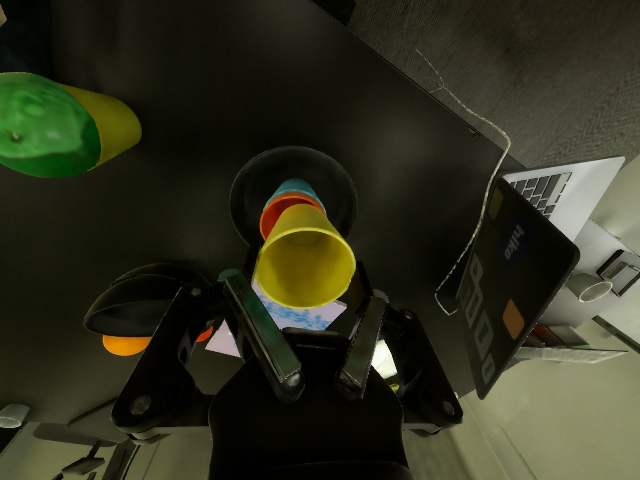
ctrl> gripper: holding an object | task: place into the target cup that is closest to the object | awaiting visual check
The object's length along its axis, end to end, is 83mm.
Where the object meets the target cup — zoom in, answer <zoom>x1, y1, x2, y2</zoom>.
<zoom>240, 170, 380, 310</zoom>
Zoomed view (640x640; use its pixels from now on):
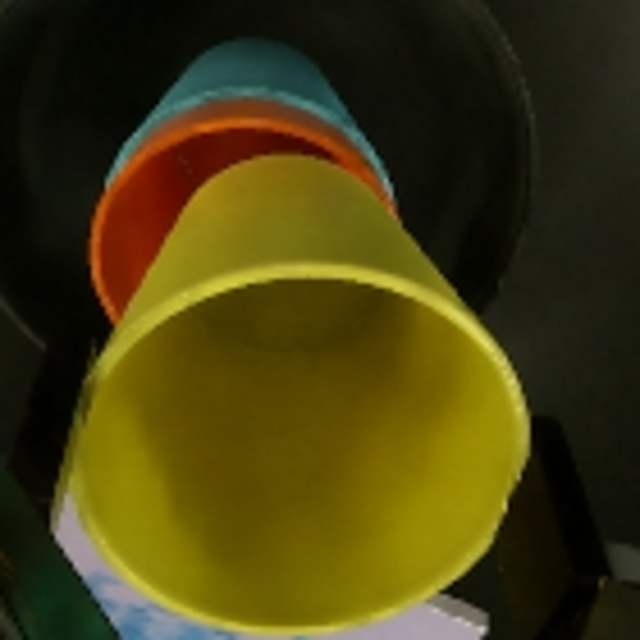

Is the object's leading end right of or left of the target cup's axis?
right

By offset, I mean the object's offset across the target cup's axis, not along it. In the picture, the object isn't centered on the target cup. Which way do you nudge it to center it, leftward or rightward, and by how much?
Leftward, 8.8 mm

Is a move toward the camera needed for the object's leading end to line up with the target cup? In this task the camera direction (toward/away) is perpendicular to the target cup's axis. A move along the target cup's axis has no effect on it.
no

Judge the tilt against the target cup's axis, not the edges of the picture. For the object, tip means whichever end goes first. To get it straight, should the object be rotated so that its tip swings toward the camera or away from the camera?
Toward the camera

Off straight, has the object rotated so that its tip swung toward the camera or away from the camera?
Away from the camera

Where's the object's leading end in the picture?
[285, 259]

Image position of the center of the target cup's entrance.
[249, 267]

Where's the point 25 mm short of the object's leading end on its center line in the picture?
[289, 308]

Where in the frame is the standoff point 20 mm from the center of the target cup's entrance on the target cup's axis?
[248, 309]

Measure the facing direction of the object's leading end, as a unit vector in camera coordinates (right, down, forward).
[-0.11, -0.48, 0.87]

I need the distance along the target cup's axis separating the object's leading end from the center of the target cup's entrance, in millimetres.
5.2

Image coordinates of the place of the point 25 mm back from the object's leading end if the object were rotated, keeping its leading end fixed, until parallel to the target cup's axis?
[287, 314]

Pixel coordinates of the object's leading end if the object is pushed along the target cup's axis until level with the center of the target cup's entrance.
[285, 249]

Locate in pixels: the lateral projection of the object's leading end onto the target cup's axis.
[249, 277]
